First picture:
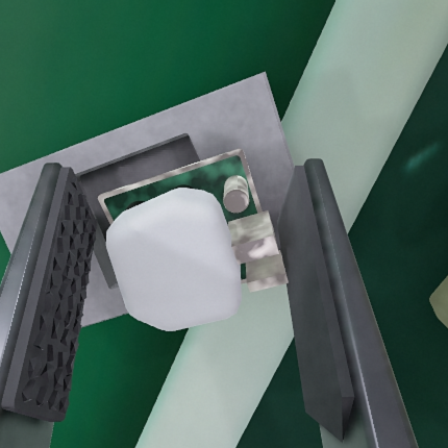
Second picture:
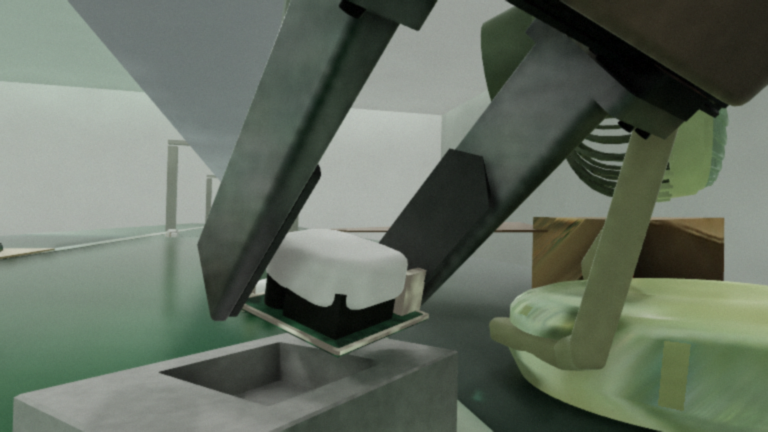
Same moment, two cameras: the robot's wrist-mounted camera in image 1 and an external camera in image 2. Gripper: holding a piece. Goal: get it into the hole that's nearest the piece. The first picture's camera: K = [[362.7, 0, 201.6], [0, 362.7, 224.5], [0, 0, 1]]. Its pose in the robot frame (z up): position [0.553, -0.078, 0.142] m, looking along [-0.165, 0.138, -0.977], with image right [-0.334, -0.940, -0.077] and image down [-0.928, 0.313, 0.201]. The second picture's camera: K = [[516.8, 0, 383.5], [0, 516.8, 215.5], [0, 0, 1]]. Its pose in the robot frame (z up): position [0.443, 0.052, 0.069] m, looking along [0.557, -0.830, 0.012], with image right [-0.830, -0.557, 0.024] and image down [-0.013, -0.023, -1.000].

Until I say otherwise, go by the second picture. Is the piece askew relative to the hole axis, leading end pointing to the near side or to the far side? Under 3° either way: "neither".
far side
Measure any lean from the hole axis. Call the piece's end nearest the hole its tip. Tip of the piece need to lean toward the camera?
Yes
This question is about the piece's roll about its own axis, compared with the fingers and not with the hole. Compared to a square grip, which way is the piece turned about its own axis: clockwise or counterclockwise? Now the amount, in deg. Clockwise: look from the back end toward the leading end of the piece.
19° counterclockwise
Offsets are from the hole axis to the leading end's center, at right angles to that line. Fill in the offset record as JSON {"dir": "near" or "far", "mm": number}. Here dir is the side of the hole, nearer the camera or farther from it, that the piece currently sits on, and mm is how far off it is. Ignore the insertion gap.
{"dir": "far", "mm": 5}
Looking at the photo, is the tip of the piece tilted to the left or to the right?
To the left.
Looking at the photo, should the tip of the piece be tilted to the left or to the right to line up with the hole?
To the right.
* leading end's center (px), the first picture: (194, 232)
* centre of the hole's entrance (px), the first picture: (148, 214)
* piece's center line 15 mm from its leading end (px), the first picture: (188, 259)
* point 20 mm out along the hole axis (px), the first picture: (132, 227)
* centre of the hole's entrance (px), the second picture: (277, 366)
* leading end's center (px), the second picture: (335, 312)
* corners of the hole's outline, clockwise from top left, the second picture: (156, 372), (283, 341), (385, 362), (268, 406)
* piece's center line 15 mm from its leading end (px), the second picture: (343, 260)
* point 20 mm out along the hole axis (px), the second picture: (279, 291)
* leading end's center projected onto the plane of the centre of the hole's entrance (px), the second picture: (334, 360)
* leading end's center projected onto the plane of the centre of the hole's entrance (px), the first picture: (198, 223)
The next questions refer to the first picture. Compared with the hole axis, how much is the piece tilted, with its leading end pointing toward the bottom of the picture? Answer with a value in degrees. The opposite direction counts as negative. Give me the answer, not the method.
-13
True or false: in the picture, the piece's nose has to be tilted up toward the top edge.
False
